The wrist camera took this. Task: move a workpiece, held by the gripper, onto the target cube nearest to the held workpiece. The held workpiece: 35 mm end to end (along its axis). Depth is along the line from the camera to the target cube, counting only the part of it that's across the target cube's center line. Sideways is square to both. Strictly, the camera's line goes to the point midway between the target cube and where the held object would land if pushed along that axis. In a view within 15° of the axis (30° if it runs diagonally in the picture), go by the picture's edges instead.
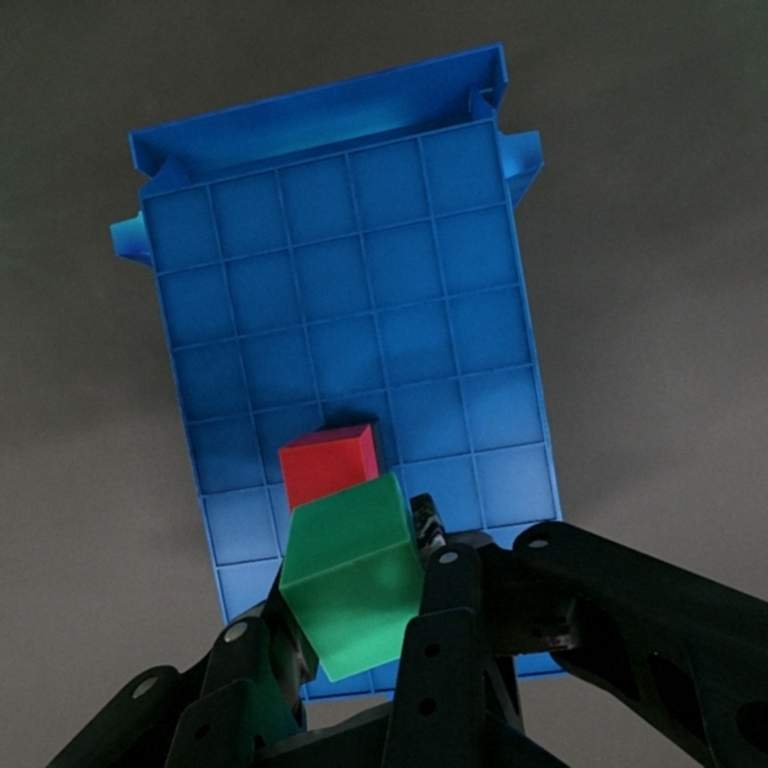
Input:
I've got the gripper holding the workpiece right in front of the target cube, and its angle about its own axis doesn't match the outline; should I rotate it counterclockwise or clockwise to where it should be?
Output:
Rotate it 10.1° clockwise.
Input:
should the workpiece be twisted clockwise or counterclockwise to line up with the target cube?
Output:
clockwise
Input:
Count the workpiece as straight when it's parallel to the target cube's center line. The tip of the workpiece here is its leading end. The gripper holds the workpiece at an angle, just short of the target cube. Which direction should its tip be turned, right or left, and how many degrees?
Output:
Right, 15.4 degrees
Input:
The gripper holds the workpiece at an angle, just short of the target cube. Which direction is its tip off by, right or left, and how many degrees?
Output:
Left, 15.4 degrees
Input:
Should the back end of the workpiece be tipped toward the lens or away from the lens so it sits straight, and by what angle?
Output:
Toward the lens, 7.9°
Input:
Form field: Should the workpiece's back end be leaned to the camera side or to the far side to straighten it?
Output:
The back end should be leaned 7.9° to the camera side.
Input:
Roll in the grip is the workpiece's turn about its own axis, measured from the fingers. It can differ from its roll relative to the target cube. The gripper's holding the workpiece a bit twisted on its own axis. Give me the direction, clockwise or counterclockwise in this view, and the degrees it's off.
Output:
Clockwise, 1.5°
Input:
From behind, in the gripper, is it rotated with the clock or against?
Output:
with
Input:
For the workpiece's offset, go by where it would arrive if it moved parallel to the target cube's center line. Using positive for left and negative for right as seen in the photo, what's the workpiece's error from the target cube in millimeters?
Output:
-19.8 mm
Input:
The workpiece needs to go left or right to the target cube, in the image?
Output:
Left
